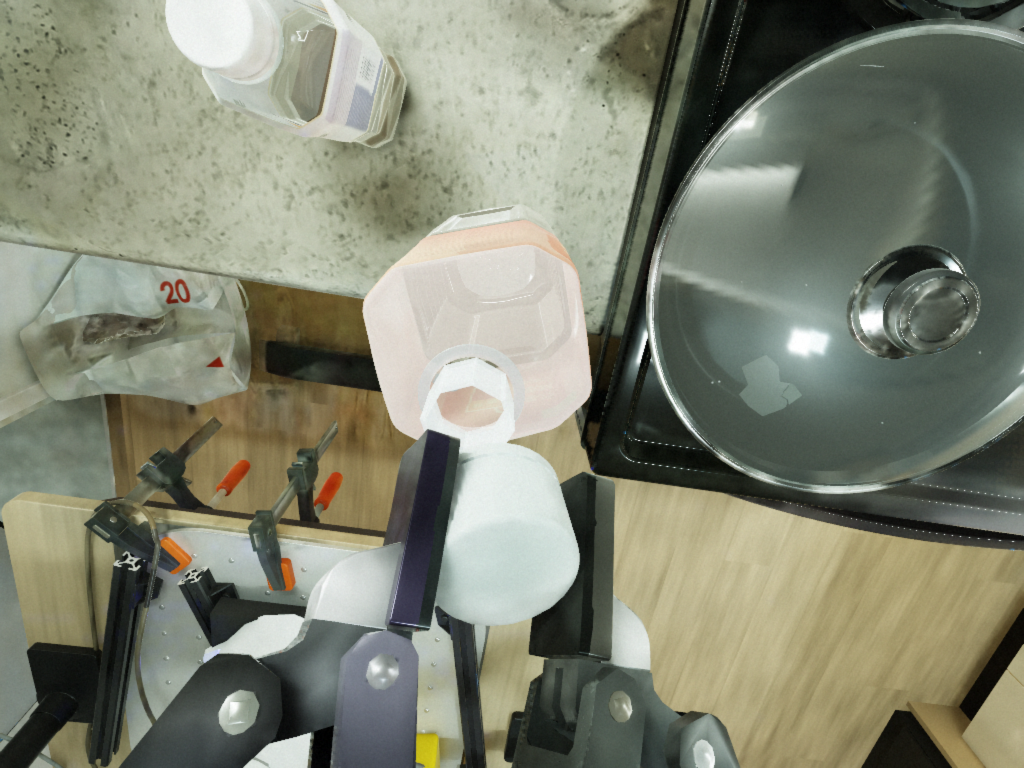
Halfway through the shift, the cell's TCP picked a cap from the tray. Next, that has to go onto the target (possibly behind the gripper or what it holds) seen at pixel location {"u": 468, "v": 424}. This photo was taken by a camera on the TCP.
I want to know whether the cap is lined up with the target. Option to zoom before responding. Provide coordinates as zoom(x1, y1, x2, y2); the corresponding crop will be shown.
zoom(360, 280, 720, 640)
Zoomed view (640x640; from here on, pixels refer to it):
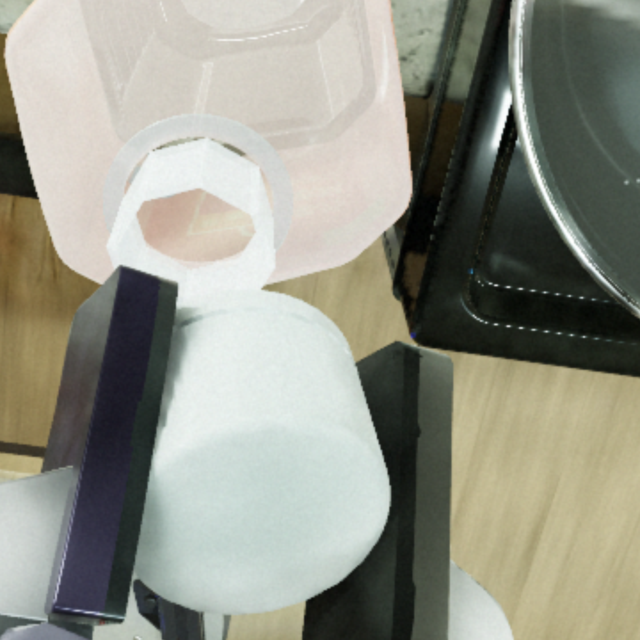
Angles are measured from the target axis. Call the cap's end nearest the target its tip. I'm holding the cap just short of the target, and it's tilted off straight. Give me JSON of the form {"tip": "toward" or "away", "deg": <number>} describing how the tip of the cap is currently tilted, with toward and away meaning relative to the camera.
{"tip": "toward", "deg": 5}
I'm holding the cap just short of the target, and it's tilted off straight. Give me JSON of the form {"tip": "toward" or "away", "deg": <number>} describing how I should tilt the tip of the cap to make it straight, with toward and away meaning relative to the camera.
{"tip": "away", "deg": 5}
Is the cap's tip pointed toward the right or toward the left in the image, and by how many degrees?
Toward the left, 9°
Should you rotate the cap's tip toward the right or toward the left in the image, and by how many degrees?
Toward the right, 9°
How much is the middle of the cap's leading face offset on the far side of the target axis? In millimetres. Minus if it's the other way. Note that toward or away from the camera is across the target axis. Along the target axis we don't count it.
3.2
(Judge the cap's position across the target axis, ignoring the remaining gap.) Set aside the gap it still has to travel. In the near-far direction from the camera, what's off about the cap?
It's too far from the camera.
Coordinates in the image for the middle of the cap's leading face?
(234, 389)
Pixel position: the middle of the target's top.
(192, 257)
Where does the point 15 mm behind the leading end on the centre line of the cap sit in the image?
(249, 472)
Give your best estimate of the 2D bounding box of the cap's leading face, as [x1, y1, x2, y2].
[110, 288, 354, 479]
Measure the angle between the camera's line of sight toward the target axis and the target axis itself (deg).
26
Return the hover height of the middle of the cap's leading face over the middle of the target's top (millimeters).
30.8
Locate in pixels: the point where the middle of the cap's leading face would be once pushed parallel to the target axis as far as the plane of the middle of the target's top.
(240, 280)
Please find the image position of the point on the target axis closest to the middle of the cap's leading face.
(175, 362)
